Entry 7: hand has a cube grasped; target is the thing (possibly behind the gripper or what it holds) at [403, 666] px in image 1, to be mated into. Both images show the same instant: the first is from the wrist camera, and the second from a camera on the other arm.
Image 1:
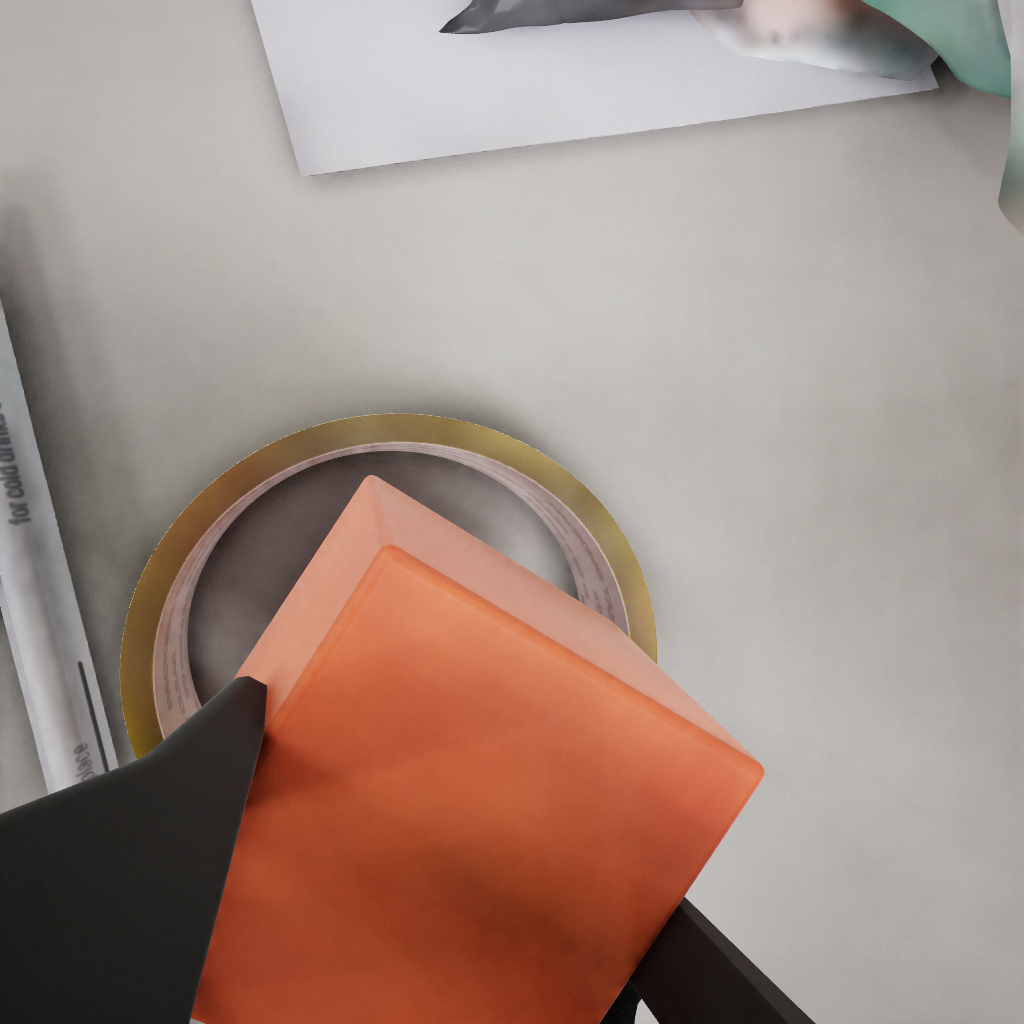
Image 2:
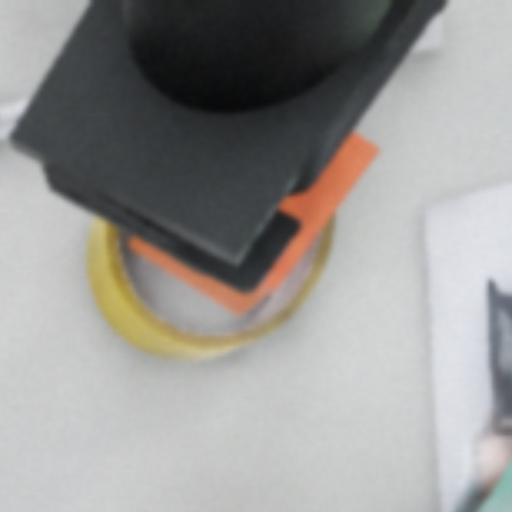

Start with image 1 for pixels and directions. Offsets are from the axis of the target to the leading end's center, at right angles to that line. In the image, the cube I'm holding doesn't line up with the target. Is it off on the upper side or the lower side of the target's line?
lower

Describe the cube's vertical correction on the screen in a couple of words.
Move it up

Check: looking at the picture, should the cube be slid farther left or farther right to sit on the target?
Farther left

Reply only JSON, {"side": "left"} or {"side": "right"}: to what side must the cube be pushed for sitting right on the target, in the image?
{"side": "left"}

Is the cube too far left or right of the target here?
right

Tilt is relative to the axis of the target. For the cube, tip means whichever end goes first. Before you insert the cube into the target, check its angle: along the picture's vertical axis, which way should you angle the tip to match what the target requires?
Down

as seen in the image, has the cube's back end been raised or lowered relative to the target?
it's been lowered.

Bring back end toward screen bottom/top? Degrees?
Toward screen top, 8°
